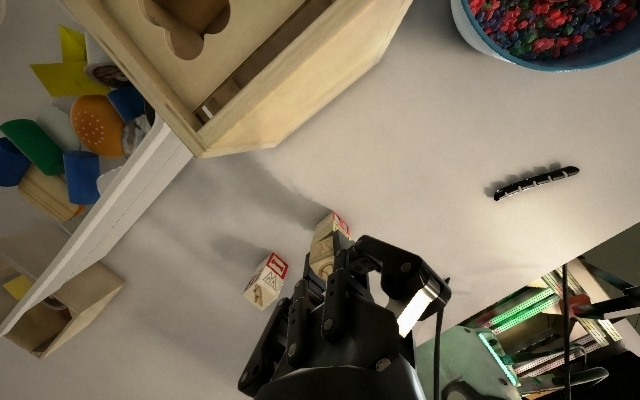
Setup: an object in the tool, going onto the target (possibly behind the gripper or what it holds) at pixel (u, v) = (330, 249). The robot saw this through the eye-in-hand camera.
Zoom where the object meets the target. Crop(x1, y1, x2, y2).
crop(280, 190, 380, 290)
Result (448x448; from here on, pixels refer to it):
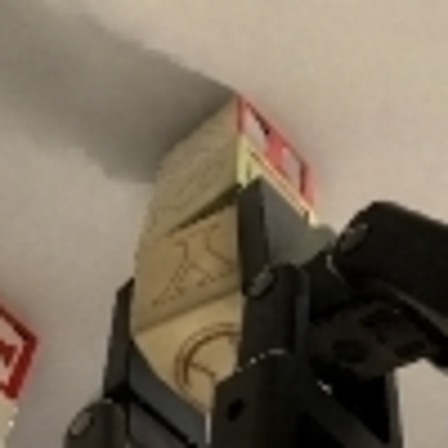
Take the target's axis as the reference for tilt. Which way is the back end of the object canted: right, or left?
It's canted right.
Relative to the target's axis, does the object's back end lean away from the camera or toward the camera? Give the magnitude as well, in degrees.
3.0° away
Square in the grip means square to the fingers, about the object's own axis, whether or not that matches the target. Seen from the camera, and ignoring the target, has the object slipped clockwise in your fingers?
Yes
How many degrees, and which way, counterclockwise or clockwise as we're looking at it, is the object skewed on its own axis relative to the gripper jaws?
15.8 degrees clockwise
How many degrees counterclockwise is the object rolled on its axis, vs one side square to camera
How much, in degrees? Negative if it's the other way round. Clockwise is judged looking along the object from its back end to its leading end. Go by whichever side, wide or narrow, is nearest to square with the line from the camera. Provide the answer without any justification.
23.3
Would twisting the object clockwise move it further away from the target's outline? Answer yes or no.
Yes
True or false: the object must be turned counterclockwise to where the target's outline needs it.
True
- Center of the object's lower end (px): x=228, y=271
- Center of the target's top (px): x=227, y=267
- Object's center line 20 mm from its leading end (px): x=232, y=328
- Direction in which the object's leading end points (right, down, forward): [0.01, -0.34, 0.94]
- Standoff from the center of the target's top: 2.3 mm
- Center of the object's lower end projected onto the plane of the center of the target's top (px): x=228, y=266
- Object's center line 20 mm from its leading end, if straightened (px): x=224, y=323
